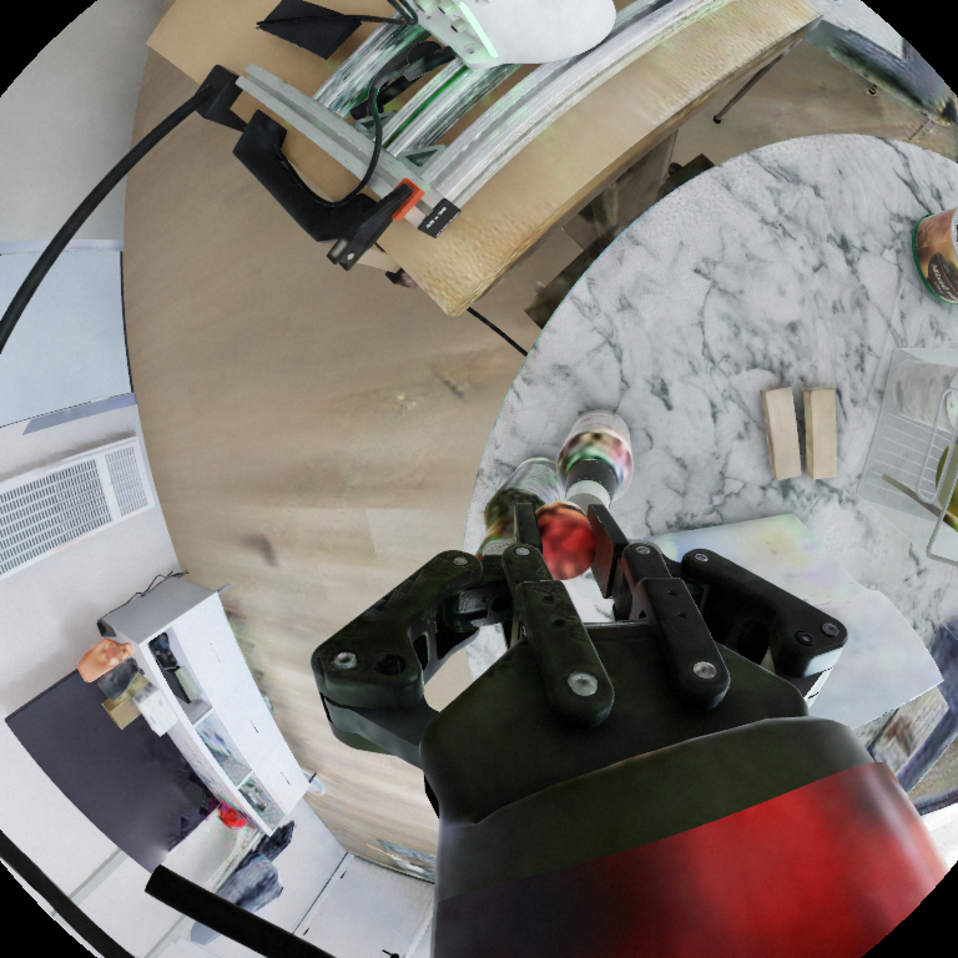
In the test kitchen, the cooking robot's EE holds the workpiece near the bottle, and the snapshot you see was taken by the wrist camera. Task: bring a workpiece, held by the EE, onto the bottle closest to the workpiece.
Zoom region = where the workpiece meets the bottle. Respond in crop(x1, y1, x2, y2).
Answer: crop(490, 430, 650, 590)
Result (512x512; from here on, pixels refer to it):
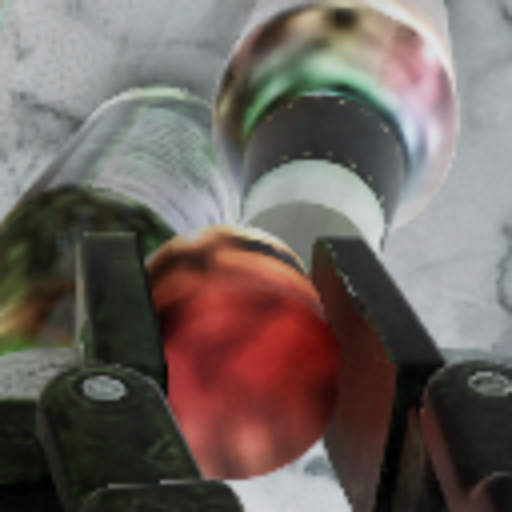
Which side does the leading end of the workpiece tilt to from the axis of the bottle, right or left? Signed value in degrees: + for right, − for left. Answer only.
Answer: -17
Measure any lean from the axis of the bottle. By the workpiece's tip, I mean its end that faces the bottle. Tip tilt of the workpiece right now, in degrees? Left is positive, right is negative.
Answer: +17°
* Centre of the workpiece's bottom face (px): [218, 315]
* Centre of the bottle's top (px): [302, 272]
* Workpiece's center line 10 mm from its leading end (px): [230, 350]
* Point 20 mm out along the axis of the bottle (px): [288, 331]
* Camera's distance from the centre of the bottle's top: 19.2 cm
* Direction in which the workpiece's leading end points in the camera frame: [0.02, -0.31, 0.95]
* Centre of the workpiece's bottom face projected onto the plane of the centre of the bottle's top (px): [240, 252]
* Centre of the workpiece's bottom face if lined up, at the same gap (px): [287, 337]
